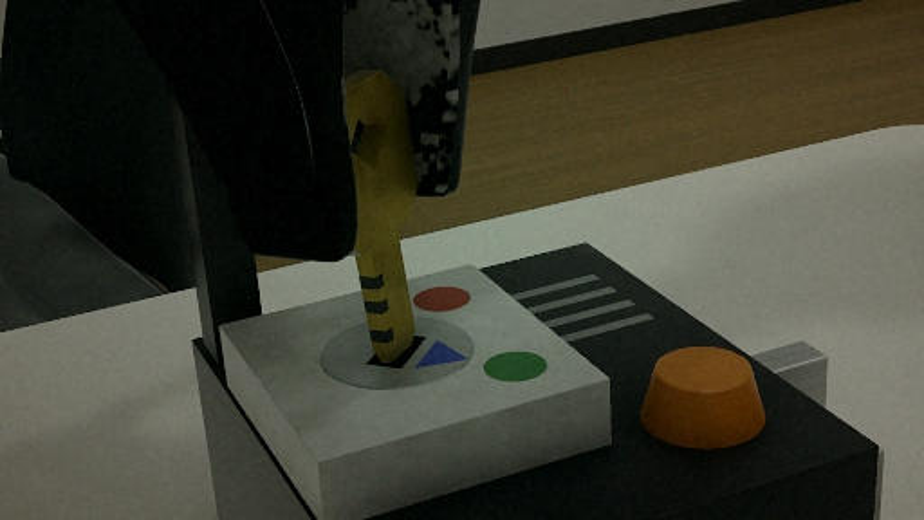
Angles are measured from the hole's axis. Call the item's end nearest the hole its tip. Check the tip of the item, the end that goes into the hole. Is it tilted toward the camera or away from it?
Toward the camera

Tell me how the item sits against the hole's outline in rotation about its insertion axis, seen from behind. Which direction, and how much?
Clockwise, 7.8 degrees

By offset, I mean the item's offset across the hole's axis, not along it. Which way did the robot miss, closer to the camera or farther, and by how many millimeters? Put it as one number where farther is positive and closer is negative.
-2 mm

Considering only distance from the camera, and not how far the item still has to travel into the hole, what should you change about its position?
Move it farther from the camera

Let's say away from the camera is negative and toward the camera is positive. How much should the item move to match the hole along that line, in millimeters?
-2 mm

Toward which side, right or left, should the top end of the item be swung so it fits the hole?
right
